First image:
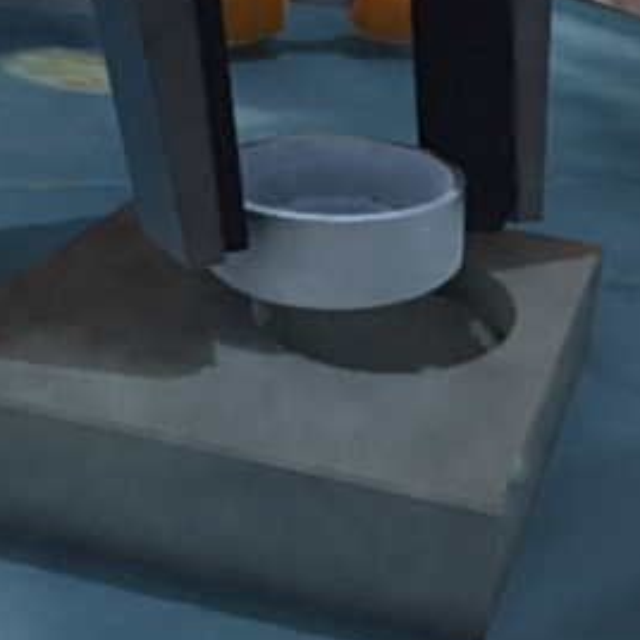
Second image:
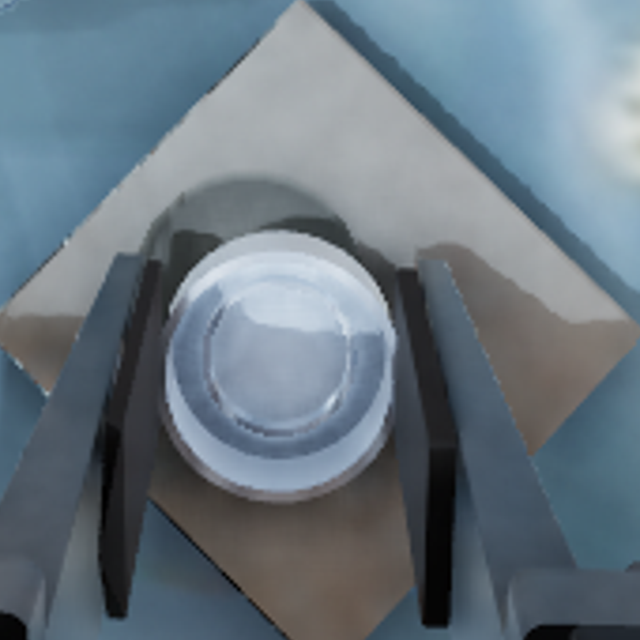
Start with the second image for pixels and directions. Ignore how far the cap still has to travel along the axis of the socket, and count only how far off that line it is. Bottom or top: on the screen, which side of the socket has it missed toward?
bottom
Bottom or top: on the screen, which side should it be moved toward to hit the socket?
top
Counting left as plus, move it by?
4.7 mm
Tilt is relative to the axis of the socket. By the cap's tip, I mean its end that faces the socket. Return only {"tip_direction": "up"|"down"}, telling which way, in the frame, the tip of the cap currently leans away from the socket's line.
{"tip_direction": "up"}
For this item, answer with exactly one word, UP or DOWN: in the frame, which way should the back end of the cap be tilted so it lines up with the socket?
UP
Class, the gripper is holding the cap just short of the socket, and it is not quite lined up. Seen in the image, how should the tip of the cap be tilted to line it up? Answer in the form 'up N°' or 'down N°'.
down 4°
